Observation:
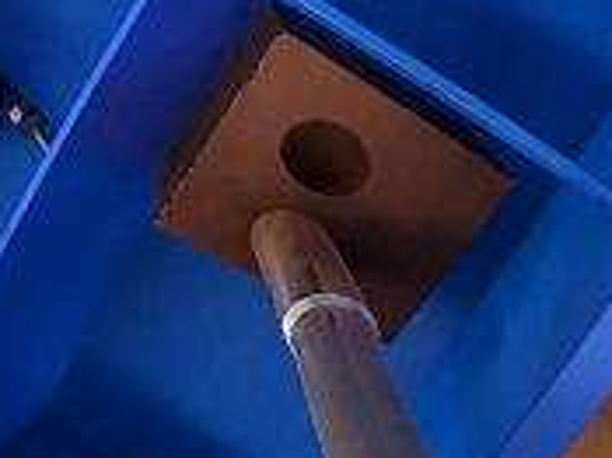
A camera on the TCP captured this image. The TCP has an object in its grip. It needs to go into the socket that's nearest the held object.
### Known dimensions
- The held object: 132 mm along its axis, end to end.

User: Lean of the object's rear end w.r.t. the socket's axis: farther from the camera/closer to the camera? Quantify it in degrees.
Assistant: 1° closer
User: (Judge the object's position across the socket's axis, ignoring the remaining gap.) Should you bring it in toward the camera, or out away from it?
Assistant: In toward the camera
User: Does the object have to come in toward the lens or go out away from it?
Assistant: in
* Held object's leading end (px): [290, 239]
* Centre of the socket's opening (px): [326, 158]
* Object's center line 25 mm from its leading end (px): [309, 286]
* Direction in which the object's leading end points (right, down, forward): [-0.24, -0.37, 0.90]
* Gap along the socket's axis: 7 mm
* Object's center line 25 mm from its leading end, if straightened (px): [303, 290]
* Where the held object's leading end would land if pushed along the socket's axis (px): [287, 226]
